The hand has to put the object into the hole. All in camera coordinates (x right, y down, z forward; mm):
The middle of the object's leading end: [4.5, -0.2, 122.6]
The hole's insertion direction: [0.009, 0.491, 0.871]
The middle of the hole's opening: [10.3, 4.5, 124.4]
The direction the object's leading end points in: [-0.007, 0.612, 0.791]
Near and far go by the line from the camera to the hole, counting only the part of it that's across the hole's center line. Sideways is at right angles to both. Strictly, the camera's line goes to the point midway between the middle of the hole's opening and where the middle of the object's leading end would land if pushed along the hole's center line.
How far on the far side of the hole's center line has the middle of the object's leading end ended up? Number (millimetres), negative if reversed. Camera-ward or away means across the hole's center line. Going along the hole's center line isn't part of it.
2.5

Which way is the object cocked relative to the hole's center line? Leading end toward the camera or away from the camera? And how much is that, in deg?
Toward, 8 degrees

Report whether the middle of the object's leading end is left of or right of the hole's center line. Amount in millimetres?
Left, 6.0 mm
